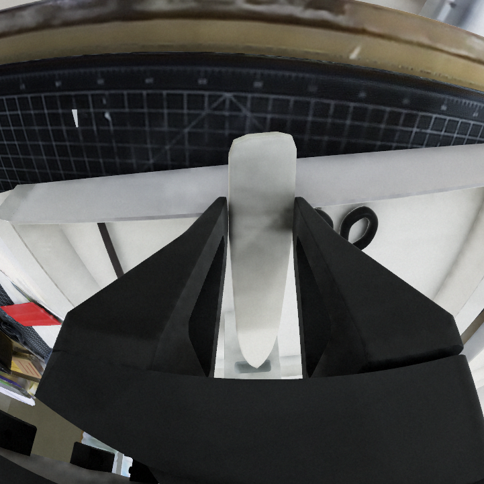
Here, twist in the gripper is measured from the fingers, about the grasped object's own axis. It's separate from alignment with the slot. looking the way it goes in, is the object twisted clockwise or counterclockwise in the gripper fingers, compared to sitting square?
counterclockwise
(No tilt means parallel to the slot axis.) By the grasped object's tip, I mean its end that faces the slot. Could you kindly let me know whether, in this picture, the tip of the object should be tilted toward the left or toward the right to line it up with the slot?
The tip should be tilted toward the right.
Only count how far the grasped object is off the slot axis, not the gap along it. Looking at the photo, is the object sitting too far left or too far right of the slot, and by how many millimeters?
Too far right, 3 mm
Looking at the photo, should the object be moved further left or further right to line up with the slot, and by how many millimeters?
Further left, 3 mm
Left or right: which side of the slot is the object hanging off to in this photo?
right
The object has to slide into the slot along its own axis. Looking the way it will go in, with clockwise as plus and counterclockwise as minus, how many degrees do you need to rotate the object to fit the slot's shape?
+9°
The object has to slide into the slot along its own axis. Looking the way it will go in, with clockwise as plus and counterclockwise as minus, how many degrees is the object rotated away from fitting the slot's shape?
-9°
